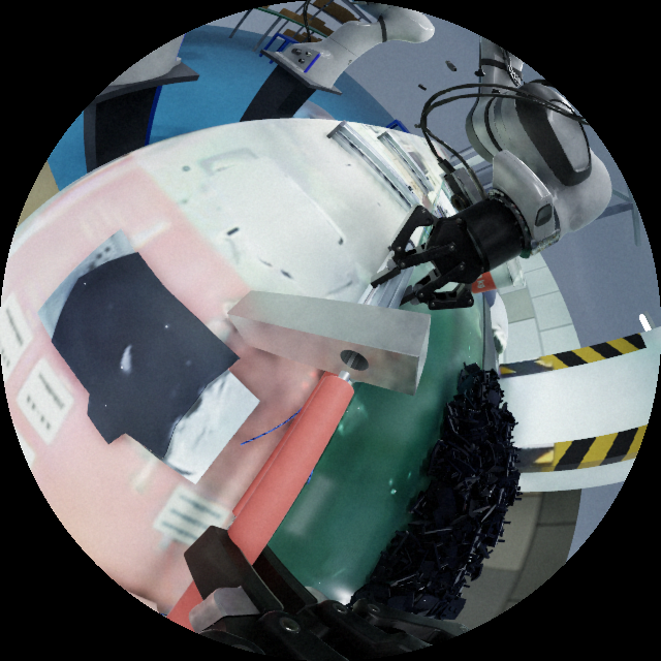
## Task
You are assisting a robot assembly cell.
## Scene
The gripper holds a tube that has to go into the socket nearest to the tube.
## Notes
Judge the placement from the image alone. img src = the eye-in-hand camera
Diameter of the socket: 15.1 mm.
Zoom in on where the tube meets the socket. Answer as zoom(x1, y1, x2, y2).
zoom(230, 270, 420, 460)
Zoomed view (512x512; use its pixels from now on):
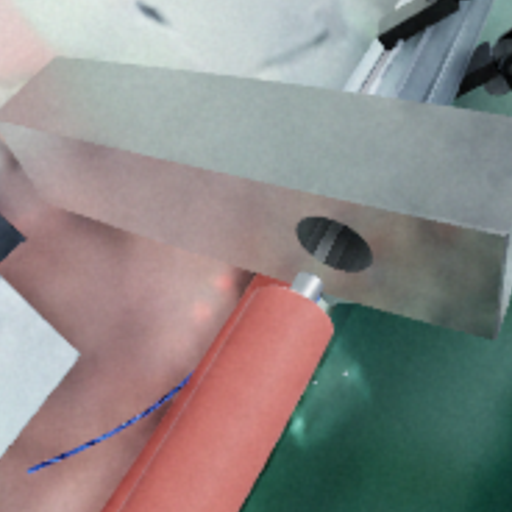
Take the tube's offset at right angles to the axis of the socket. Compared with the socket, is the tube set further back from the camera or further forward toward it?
Further forward
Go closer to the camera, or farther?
Farther.
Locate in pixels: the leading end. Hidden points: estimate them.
(311, 279)
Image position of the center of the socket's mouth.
(333, 245)
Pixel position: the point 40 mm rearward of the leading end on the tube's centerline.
(191, 491)
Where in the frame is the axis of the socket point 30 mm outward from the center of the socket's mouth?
(254, 385)
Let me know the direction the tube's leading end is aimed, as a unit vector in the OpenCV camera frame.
[0.45, -0.68, 0.58]
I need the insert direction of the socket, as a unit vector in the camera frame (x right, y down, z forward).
[0.47, -0.67, 0.57]
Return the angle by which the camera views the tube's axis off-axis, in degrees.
62 degrees
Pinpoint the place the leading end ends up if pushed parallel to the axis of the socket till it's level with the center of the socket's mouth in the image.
(335, 235)
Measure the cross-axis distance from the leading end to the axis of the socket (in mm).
3.3 mm
